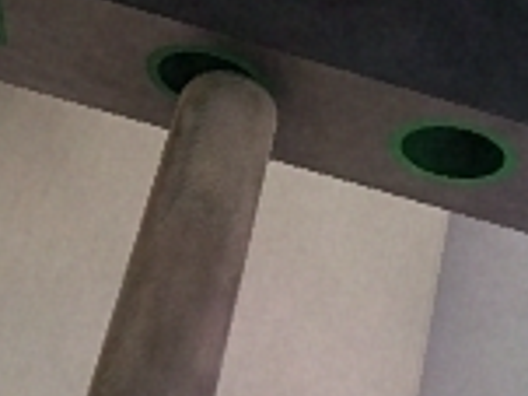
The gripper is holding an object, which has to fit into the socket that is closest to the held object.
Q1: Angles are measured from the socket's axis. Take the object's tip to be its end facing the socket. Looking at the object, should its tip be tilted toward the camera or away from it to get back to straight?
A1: toward

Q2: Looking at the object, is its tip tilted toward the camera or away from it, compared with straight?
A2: away

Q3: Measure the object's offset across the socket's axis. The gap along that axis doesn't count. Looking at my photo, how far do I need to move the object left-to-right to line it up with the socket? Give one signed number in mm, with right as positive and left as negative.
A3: -3.7 mm
